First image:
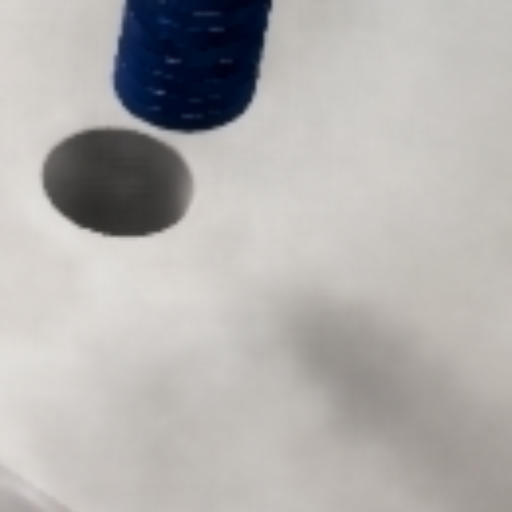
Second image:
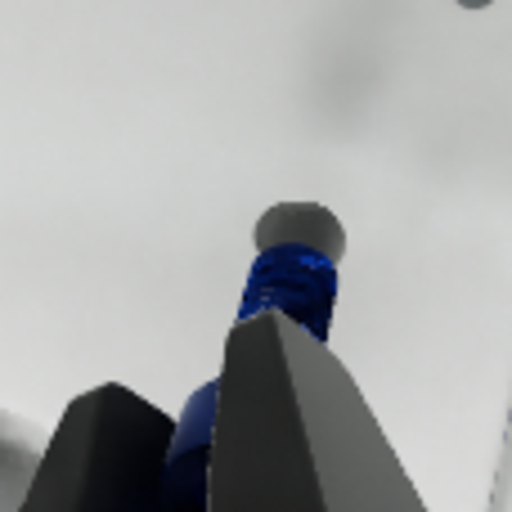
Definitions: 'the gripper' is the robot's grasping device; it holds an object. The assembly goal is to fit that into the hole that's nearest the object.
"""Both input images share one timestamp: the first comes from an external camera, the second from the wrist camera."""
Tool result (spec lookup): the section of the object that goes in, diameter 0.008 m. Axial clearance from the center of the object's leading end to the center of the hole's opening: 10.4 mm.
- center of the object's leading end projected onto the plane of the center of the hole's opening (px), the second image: [309, 209]
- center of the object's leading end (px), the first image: [183, 87]
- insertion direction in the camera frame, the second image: [0.17, -0.59, 0.79]
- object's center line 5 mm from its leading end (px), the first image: [194, 21]
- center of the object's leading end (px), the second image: [294, 276]
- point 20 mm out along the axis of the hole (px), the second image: [268, 376]
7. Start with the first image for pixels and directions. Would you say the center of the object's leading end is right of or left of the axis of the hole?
right
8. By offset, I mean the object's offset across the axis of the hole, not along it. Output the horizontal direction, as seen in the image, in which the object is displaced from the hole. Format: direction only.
right
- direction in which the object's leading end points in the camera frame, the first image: [-0.09, 0.63, 0.77]
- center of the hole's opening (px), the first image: [119, 181]
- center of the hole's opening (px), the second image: [299, 239]
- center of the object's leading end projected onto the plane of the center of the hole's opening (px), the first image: [161, 218]
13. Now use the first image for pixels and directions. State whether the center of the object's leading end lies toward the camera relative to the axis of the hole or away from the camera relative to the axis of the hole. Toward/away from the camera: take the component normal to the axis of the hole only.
toward
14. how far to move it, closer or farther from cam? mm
farther, 2.5 mm
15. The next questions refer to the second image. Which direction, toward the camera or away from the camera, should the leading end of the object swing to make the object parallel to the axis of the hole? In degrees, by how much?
0 deg
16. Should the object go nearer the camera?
No
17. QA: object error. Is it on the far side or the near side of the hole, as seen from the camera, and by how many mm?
Near side, 3.7 mm
